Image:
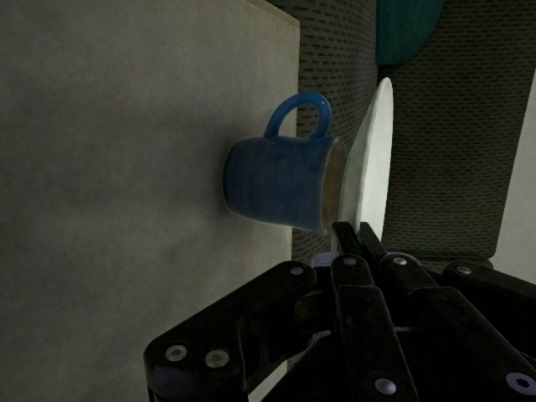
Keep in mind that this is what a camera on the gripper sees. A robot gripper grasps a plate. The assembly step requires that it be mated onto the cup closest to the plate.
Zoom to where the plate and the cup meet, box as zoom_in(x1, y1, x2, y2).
zoom_in(260, 100, 510, 350)
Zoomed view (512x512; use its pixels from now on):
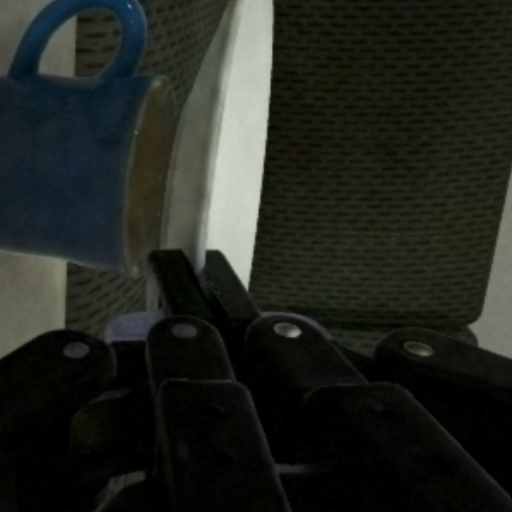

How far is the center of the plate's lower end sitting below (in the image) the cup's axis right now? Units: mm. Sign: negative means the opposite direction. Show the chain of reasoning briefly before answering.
Leading end at (185, 205), cup at (154, 177)
Gap along the axis ≈ 11.3 mm
Pushed straight on, it lands at (147, 200)
Its miss has a component of 23.5 px down in the image
Scale that way ≈ 3.29 px/mm
Offset = 23.5 / 3.29 = 7.1 mm
Answer: 7.1

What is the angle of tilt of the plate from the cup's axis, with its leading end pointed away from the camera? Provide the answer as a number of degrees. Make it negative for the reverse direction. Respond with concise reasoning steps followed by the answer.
If it were straight, the plate would be seen about 81° from end-on
It's seen about 81° from end-on
Its back end leans 81 - 81 = 0°
Answer: 0

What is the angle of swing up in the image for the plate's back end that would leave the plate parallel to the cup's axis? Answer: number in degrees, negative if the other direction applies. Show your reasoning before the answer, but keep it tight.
Leading end at (185, 205)
10 mm back along its center line: (219, 208)
If it were straight, that would be at (219, 209)
The difference has a component of 0.2 px up in the image
At about 3.44 px/mm, that's 0.2 / 3.44 = 0.1 mm
Its back end leans asin(0.1 / 10) = 1° that way, so its leading end points down in the image
Answer: -1

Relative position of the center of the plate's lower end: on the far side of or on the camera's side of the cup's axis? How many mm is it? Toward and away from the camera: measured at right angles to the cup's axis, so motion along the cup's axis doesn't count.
Can't tell exactly from this view: probably between 10.0 mm to the camera's side and 1.0 mm to the far side. A closer look or another angle would help.
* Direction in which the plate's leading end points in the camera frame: [-0.92, -0.11, 0.37]
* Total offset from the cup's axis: 9.0 mm
